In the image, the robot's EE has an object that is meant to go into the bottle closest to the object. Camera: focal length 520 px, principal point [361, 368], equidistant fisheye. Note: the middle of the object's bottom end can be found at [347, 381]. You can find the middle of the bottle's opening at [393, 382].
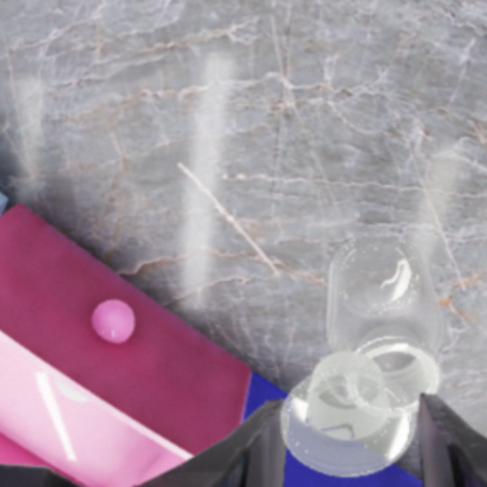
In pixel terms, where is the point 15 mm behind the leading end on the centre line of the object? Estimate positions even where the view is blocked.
[347, 410]
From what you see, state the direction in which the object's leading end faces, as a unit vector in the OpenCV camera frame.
[-0.03, -0.54, 0.84]
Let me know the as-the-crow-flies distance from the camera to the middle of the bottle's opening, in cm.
17.7 cm
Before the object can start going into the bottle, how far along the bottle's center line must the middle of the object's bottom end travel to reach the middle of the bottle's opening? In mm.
10 mm
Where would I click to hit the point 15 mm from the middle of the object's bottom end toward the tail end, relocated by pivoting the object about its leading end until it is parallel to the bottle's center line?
[348, 413]
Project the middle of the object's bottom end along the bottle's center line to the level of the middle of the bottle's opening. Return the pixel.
[346, 362]
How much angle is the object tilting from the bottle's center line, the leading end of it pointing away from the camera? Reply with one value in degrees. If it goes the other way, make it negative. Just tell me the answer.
4.2
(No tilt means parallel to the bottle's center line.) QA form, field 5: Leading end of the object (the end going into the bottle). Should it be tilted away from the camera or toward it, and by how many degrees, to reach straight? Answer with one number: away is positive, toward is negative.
-4.2°
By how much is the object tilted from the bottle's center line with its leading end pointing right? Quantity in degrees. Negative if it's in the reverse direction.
0.5
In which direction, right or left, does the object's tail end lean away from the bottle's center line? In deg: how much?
left, 0.5°
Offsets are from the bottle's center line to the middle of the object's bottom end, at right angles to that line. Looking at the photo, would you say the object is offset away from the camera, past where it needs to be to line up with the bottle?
No
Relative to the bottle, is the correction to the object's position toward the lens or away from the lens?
Away from the lens
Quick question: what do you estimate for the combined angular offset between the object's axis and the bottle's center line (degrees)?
4.3°
